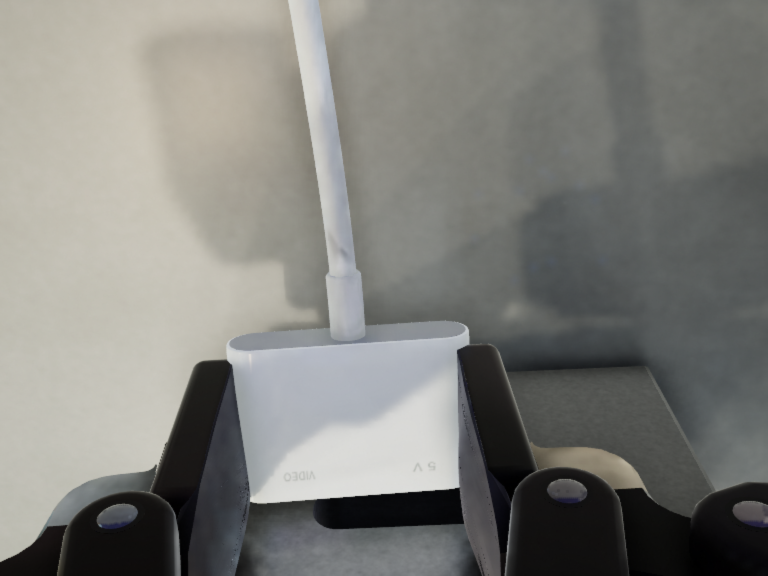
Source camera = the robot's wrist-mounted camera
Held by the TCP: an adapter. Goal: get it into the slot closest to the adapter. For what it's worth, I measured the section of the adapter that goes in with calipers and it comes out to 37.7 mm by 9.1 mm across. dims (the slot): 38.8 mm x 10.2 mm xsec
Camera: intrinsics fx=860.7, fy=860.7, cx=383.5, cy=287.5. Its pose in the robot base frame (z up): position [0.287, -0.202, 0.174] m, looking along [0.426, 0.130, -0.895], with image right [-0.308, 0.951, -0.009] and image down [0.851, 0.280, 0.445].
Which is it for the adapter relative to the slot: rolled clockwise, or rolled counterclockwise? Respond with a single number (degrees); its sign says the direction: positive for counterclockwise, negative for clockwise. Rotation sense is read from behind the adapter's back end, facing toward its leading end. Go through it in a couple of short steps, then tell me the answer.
Across its leading end, its midline runs from (241, 492) to (470, 475)
Matched to the slot, that would run from (242, 488) to (471, 479)
So it's rolled about 4° counterclockwise
Final answer: 4
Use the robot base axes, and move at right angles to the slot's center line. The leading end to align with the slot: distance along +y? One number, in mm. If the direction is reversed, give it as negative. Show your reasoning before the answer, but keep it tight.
Move right ≈ 11.8 mm, along [-0.35, 0.94, -0.03]
Move to the far side ≈ 0.0 mm, along [0.01, -0.03, -1.00]
y: 11.8 × 0.94 + 0.0 × -0.03 = 11.1 mm
Final answer: 11.1
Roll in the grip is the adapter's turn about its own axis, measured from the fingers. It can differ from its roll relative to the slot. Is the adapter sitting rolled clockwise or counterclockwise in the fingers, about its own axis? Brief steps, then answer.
Across its leading end, its midline runs from (241, 492) to (470, 475)
Square in the fingers, that would run from (242, 489) to (470, 478)
So it's rolled about 3° counterclockwise
Final answer: counterclockwise
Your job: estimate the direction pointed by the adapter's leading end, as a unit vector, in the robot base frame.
[0.92, 0.34, 0.17]
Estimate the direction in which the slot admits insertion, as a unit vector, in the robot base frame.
[0.94, 0.35, 0.00]
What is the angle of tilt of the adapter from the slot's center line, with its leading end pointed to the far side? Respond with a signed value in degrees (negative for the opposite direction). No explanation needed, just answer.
-10
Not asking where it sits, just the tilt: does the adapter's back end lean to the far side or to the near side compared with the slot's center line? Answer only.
far side
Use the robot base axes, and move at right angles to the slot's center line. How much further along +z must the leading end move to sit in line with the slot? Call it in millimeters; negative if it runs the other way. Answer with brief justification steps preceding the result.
Move right ≈ 11.8 mm, along [-0.35, 0.94, -0.03]
Move to the far side ≈ 0.0 mm, along [0.01, -0.03, -1.00]
z: 11.8 × -0.03 + 0.0 × -1.0 = -0.4 mm
Final answer: -0.4
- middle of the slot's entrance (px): (429, 504)
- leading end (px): (356, 483)
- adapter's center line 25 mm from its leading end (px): (348, 340)
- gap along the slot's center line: 5.0 mm
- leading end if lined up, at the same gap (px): (428, 480)
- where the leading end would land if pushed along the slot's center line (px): (358, 507)
